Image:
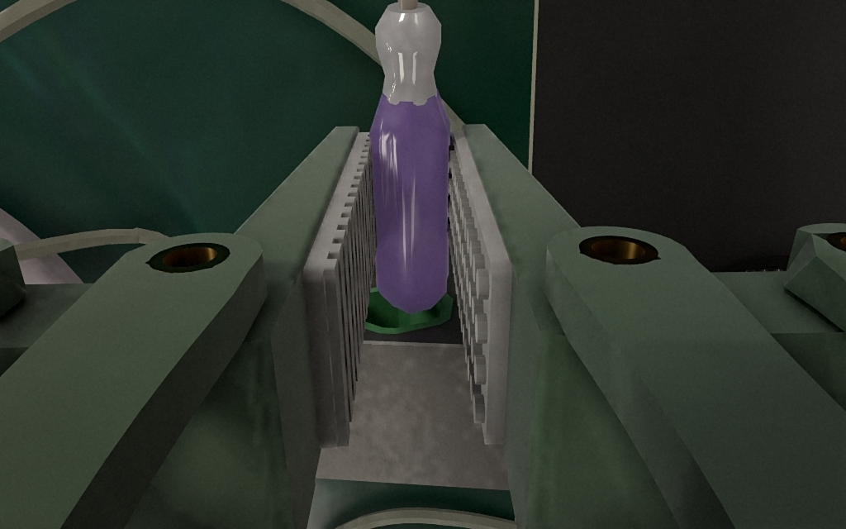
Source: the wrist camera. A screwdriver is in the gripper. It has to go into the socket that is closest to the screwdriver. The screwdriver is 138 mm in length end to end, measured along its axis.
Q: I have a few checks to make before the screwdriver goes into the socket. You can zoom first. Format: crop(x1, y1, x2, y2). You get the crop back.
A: crop(200, 90, 570, 460)
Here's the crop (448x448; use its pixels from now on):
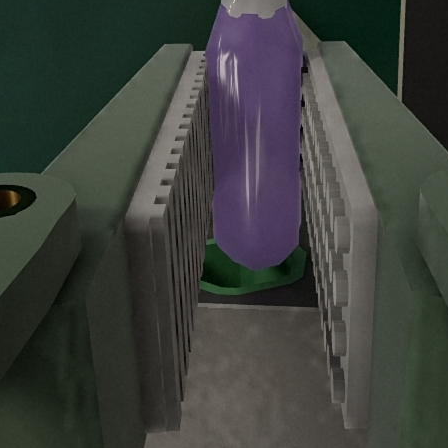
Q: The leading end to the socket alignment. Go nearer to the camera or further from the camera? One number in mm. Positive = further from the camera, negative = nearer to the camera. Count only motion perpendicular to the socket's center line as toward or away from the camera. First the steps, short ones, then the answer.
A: Leading end at [258, 251], socket at [238, 261]
Gap along the axis ≈ 2.4 mm
Pushed straight in, it lands at [258, 263]
Its miss has a component of 2.1 px nearer to the camera
Scale that way ≈ 2.3 px/mm
Offset = 2.1 / 2.3 = 0.9 mm
Answer: 0.9
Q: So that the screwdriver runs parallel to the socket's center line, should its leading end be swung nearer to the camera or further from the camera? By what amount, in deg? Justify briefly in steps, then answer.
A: If it were straight, the screwdriver would be seen about 66° from end-on
It's seen about 49° from end-on
Its rear end leans 66 - 49 = 17° nearer to the camera, so its leading end points further from the camera
Answer: nearer, 17 deg
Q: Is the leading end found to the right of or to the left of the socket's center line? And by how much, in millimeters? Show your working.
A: Leading end at [258, 251], socket at [238, 261]
Gap along the axis ≈ 2.4 mm
Pushed straight in, it lands at [258, 263]
Its miss has a component of 20.1 px to the right
Scale that way ≈ 5.38 px/mm
Offset = 20.1 / 5.38 = 3.7 mm
Answer: right, 3.7 mm
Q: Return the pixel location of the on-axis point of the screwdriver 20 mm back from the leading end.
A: [256, 161]
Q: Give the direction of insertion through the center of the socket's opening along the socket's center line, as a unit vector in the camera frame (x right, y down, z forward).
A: [0.01, 0.93, 0.36]
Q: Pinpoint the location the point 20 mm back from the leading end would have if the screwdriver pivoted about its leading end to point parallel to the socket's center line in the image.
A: [256, 147]
